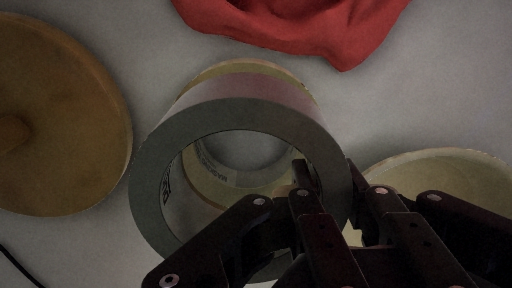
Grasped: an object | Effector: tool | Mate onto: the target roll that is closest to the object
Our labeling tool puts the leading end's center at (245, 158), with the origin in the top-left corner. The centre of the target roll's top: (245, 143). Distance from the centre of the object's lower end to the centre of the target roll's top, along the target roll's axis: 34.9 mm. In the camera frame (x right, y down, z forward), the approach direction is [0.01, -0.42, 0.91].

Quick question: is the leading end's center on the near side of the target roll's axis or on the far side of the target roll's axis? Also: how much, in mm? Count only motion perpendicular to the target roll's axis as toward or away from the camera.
near side, 6.7 mm
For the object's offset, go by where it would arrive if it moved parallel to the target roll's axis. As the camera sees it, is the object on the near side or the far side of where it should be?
the near side
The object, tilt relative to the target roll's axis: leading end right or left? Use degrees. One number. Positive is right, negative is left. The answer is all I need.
-1
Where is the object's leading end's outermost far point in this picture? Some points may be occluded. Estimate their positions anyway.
(238, 226)
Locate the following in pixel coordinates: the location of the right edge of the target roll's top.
(325, 151)
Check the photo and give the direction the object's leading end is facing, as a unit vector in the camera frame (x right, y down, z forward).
[0.00, -0.42, 0.91]
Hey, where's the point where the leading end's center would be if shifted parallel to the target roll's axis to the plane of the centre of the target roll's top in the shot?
(247, 135)
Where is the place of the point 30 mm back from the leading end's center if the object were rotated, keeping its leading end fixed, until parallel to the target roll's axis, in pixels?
(242, 184)
